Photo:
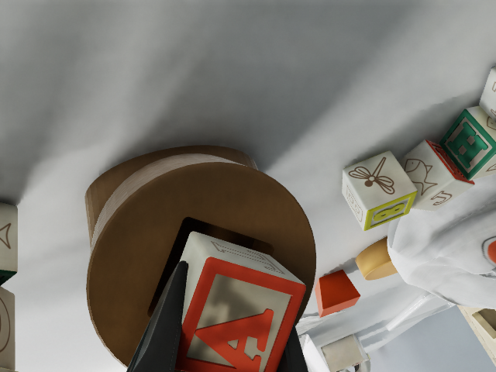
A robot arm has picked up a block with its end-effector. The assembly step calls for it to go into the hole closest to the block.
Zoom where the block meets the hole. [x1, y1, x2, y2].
[110, 132, 350, 372]
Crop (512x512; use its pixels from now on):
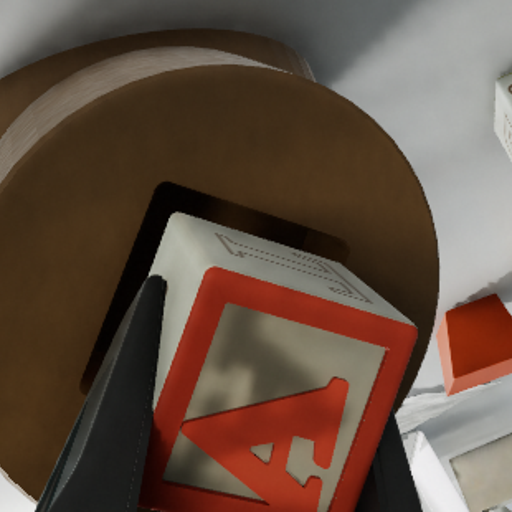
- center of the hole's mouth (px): (221, 314)
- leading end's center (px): (227, 326)
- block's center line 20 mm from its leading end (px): (259, 378)
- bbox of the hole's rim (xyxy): [75, 178, 354, 435]
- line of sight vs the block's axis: 23.7°
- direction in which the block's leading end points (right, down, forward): [-0.29, -0.10, 0.95]
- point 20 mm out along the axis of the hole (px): (257, 370)
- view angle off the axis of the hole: 27.6°
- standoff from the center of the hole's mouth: 5 mm
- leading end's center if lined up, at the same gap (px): (229, 326)
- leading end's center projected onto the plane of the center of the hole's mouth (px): (219, 314)

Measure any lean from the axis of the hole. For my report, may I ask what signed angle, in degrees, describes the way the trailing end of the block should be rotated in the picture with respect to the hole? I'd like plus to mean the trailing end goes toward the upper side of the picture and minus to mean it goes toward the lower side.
-3.9°

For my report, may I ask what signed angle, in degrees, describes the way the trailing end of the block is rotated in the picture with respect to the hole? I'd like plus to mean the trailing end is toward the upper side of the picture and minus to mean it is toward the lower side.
+3.9°

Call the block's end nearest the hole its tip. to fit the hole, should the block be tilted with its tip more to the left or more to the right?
left

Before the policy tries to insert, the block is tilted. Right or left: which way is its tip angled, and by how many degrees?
Right, 2.9 degrees
